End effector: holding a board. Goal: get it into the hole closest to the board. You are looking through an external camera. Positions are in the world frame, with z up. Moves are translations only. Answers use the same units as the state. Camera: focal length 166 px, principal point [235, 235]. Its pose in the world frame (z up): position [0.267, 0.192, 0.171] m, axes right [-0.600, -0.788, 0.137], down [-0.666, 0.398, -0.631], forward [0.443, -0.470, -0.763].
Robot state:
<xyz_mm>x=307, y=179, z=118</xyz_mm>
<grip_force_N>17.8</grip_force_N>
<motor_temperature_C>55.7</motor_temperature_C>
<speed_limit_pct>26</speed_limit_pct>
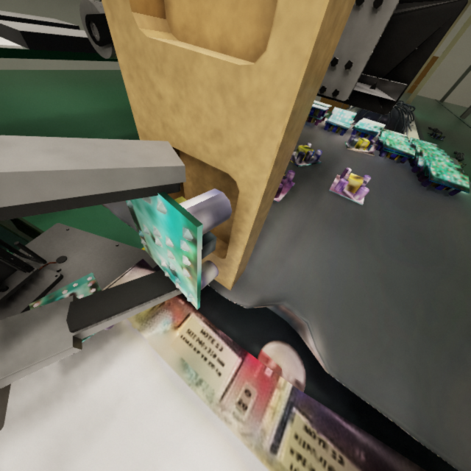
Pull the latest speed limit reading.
26%
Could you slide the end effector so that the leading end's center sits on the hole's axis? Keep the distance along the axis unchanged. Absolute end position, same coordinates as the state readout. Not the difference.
x=313, y=181, z=116
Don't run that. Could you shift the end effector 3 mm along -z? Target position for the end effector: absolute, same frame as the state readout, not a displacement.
x=307, y=179, z=115
